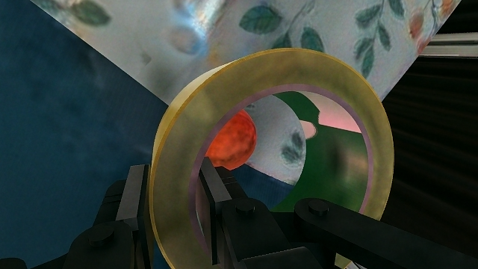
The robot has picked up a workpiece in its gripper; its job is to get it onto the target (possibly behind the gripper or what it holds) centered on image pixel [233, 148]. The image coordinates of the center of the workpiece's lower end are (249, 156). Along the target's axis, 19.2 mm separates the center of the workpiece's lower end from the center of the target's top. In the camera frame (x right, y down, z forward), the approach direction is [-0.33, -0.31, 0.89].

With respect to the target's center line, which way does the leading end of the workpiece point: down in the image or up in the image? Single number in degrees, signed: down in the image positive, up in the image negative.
8
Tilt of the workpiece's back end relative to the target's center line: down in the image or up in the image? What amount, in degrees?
up, 8 degrees
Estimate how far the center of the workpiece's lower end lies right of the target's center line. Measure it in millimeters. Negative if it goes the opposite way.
3.4
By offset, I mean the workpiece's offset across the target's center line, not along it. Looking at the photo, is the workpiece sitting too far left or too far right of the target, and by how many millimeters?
Too far right, 3.4 mm
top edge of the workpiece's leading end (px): (245, 62)
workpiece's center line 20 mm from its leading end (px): (263, 167)
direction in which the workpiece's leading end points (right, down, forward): [-0.31, -0.17, 0.94]
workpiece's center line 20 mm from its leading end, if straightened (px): (264, 172)
